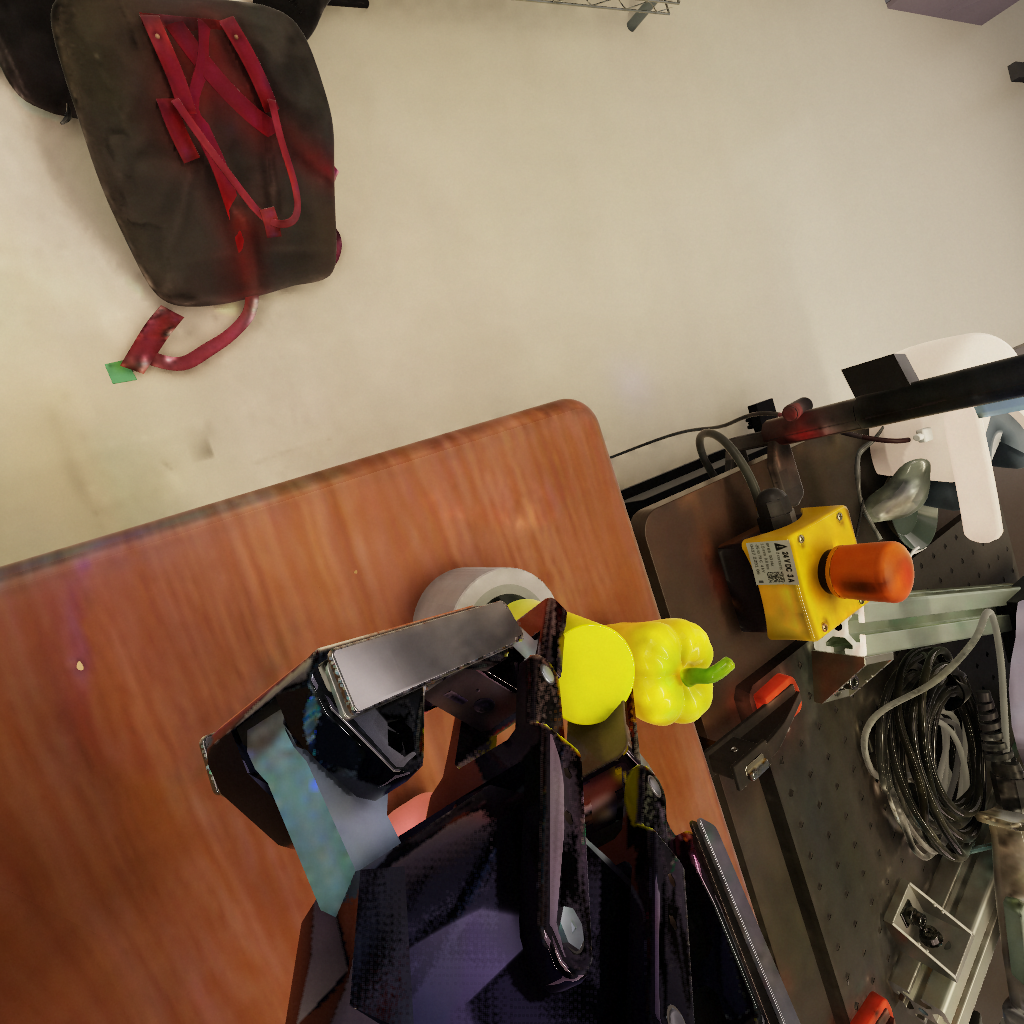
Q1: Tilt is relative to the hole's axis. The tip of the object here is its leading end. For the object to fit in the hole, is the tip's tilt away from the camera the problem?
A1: Yes
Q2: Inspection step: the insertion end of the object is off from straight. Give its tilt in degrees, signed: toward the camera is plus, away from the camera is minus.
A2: -11°
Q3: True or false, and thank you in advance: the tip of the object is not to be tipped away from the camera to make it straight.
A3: True
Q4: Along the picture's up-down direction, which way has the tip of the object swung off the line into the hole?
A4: Upward
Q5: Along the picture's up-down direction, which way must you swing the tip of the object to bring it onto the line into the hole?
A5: Downward
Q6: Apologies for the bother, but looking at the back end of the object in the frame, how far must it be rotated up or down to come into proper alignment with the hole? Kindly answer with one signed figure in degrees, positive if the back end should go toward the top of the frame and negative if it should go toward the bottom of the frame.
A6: +6°
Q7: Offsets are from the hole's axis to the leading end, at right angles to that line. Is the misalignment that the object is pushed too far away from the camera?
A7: Yes
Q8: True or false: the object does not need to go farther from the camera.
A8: True
